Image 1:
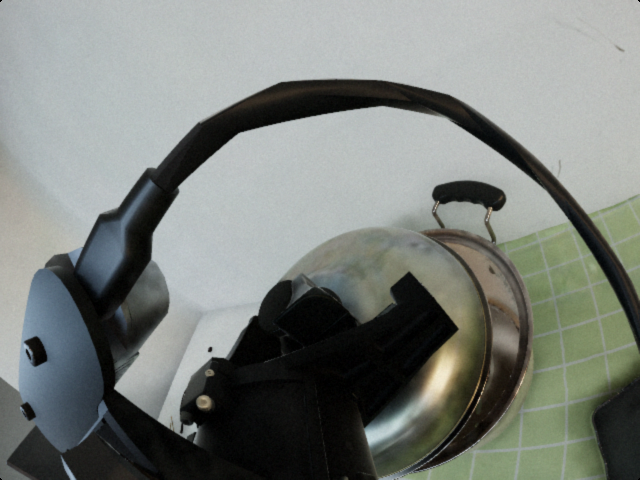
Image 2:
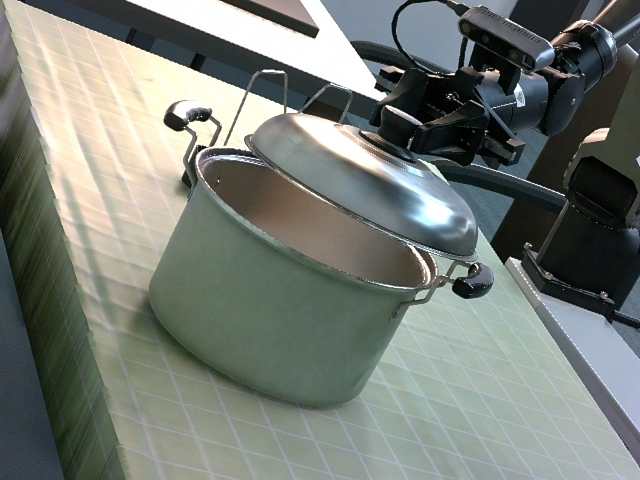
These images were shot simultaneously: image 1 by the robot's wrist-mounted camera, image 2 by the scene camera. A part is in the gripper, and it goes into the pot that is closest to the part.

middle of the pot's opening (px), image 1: [394, 336]
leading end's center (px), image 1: [349, 345]
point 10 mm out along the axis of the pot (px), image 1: [388, 332]
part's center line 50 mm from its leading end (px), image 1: [306, 322]
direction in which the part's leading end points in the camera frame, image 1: [0.63, 0.56, 0.54]
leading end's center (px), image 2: [360, 197]
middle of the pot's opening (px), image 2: [318, 214]
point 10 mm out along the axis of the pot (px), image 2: [323, 204]
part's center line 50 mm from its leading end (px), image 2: [388, 144]
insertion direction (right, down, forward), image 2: [-0.44, 0.85, 0.31]
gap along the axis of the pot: 32.5 mm
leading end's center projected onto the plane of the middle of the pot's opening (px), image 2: [343, 231]
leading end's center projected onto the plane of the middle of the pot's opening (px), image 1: [372, 358]

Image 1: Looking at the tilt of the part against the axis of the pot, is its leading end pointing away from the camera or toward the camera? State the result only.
away

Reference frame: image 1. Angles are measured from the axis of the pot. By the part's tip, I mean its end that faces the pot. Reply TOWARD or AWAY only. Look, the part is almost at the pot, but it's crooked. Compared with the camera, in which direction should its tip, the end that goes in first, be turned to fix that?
TOWARD

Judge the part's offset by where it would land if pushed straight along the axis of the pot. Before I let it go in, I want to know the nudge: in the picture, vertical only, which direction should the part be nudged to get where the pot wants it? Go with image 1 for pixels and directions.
Up

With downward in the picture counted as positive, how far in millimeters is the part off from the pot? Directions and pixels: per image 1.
+25.0 mm

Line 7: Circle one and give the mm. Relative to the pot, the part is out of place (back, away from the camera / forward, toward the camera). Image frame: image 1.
Back, away from the camera, 8.5 mm

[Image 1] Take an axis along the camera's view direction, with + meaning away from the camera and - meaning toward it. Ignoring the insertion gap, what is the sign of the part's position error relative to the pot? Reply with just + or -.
+

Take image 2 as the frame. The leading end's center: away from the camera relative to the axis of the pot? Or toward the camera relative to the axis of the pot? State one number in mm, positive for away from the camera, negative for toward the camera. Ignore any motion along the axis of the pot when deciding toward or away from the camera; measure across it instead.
-9.6

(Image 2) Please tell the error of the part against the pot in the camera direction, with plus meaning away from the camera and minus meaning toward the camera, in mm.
-9.6 mm
